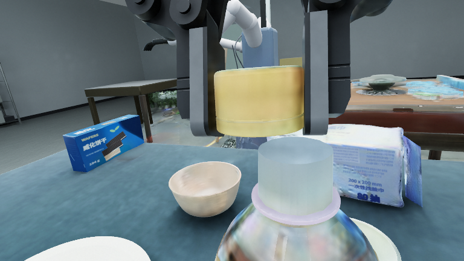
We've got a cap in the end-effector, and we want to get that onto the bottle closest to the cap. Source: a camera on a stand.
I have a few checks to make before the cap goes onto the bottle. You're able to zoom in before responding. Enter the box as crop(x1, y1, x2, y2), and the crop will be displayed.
crop(150, 0, 410, 260)
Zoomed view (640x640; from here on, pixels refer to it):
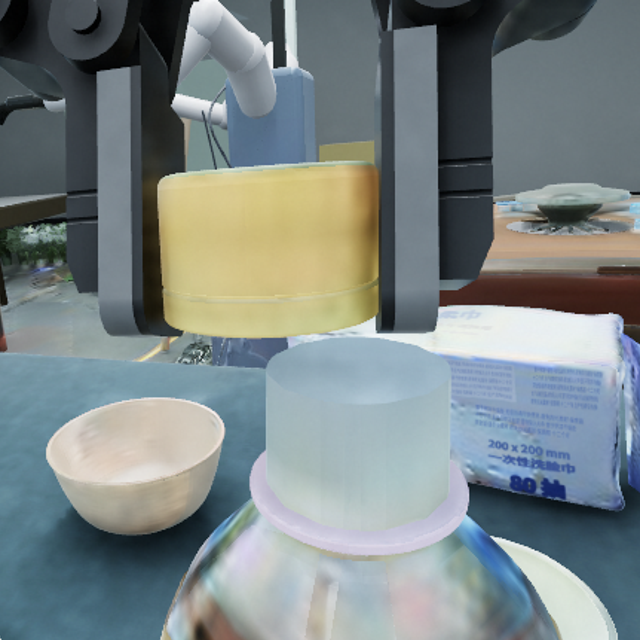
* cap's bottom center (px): [269, 312]
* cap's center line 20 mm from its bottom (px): [264, 177]
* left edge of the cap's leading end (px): [167, 314]
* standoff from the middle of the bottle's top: 8.9 mm
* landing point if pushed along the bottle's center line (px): [272, 366]
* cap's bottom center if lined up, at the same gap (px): [354, 309]
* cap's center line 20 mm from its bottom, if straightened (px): [262, 177]

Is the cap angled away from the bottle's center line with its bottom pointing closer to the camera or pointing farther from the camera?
closer

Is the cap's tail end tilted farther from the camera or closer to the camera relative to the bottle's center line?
farther
